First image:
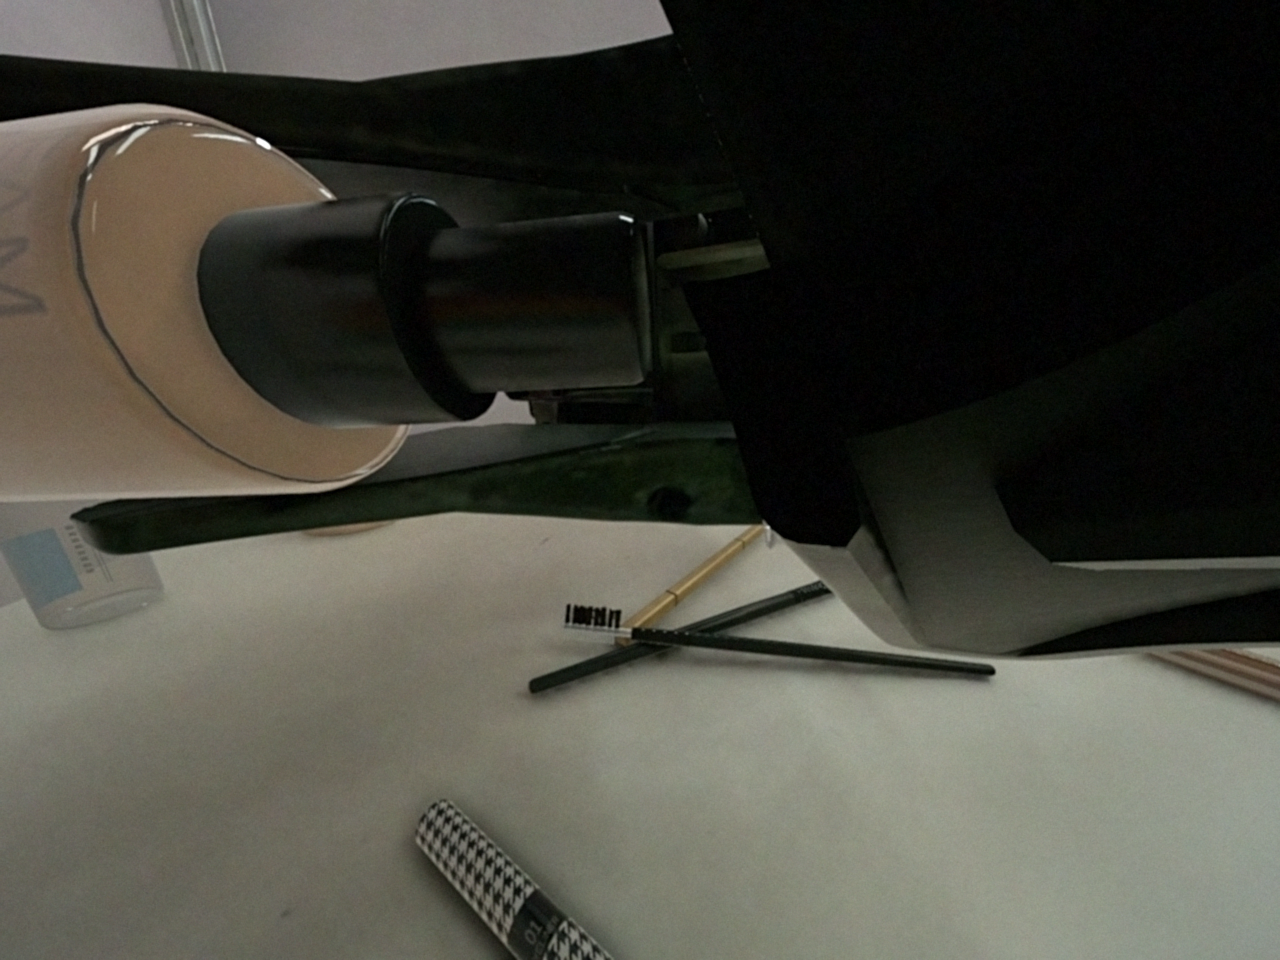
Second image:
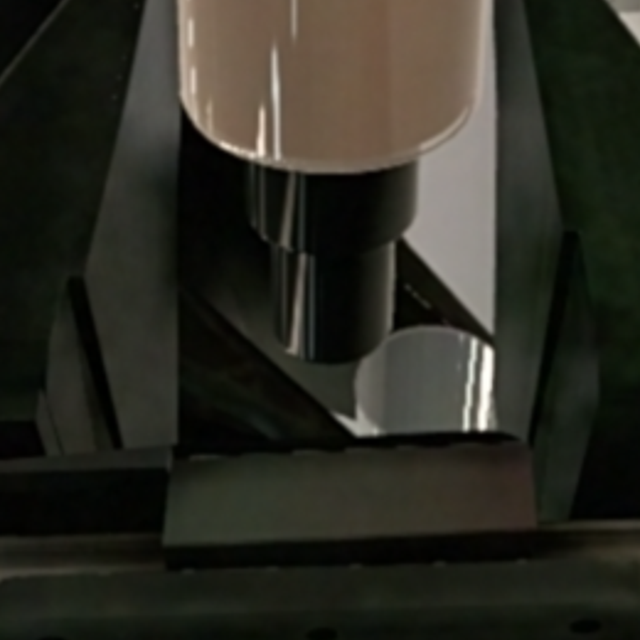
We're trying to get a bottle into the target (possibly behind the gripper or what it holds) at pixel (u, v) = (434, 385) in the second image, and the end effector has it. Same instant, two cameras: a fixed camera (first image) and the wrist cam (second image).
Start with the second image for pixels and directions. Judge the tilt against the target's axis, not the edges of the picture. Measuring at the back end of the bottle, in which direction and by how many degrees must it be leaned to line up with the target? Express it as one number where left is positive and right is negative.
-2°
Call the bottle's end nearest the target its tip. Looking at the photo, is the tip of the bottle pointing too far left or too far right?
It's pointing too far right.
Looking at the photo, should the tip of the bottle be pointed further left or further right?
It should be pointed further left.
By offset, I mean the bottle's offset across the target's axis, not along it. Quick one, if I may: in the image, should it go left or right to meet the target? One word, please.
right
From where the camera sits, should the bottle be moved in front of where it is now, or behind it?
behind
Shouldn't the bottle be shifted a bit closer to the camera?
No
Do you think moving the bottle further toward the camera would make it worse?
Yes
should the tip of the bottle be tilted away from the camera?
yes
